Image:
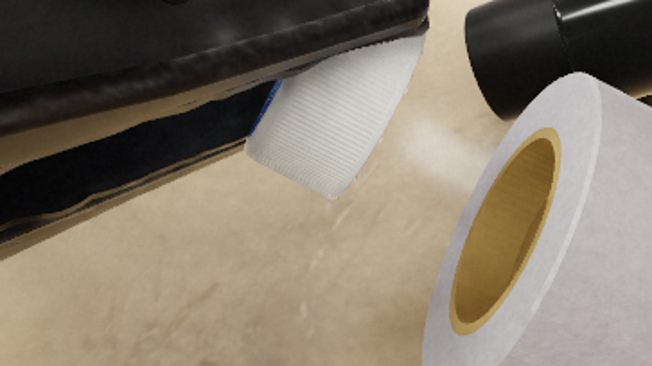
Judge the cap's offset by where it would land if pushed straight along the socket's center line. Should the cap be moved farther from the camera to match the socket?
No

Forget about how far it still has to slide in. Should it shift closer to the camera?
Yes

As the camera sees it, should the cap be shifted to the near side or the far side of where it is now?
the near side

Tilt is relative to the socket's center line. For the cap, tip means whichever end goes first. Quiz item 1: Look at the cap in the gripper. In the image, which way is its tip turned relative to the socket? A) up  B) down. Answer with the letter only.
B

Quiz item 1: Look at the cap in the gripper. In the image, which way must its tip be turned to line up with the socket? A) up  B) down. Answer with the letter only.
A

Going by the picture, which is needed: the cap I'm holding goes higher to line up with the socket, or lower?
lower

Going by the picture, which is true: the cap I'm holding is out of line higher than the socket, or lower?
higher

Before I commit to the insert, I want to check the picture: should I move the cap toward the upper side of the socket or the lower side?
Move it toward the lower side in the picture.
